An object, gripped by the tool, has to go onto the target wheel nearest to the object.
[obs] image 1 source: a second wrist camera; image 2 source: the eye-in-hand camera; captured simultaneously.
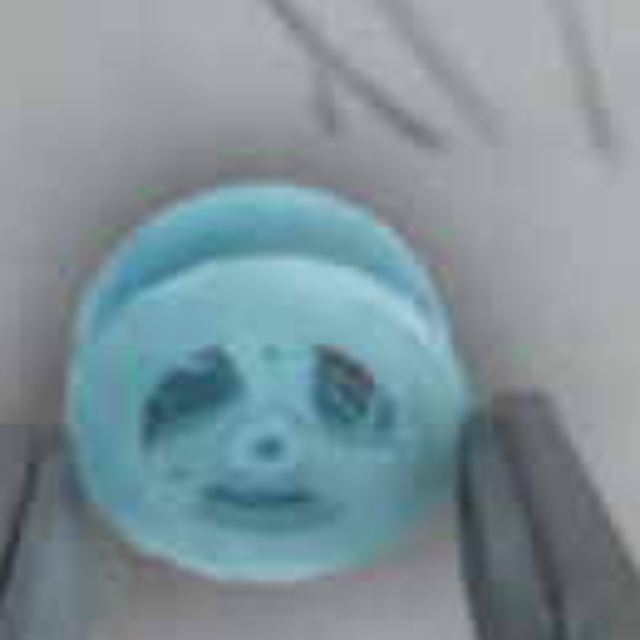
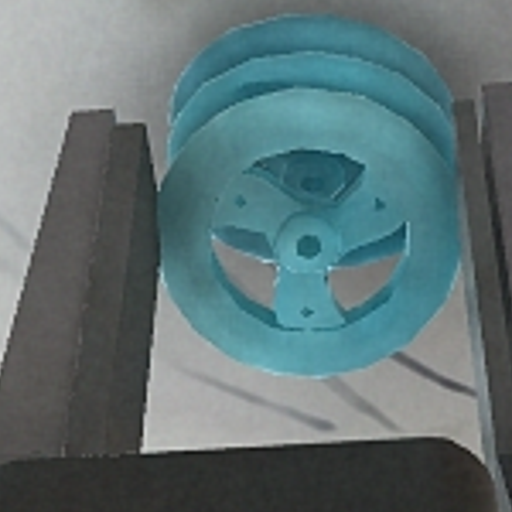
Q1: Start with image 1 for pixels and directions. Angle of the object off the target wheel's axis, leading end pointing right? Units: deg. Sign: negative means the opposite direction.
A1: +7
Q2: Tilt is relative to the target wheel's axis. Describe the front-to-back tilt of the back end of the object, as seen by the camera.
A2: Leaning away from the camera
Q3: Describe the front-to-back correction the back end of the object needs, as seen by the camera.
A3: Leaning toward the camera
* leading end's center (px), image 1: (267, 405)
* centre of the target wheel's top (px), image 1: (262, 380)
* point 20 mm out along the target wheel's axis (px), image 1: (278, 453)
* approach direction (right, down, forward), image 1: [-0.07, -0.24, 0.97]
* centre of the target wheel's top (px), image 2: (312, 184)
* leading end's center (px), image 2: (309, 223)
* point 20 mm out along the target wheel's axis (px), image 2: (301, 346)
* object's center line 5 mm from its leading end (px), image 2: (308, 246)
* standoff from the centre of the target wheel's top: 0.57 cm
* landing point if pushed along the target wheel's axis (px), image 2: (312, 180)
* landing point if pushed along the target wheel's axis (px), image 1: (263, 386)
